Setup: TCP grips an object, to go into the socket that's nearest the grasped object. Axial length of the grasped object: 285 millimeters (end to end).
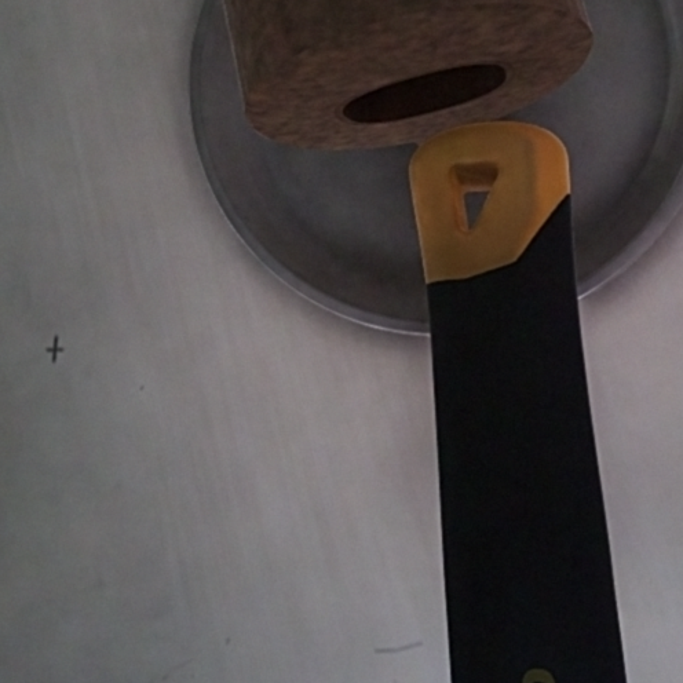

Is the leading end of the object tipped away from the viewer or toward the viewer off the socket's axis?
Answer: away
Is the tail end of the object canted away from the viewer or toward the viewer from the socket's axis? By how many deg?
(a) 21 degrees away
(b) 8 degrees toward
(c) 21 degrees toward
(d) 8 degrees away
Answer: b
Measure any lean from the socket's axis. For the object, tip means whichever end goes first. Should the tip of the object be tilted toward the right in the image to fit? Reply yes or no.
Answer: no
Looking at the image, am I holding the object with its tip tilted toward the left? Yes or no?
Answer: No
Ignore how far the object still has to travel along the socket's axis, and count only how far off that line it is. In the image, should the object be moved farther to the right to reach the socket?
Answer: No
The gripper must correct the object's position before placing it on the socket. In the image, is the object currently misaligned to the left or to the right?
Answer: To the right
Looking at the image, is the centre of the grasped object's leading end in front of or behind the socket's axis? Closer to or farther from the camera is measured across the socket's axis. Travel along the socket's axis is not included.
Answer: in front
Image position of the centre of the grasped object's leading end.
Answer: (484, 134)
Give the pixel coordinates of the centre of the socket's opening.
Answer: (425, 95)
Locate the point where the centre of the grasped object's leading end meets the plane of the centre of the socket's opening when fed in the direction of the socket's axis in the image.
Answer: (471, 79)
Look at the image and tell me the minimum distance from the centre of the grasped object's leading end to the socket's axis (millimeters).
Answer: 12.2 mm
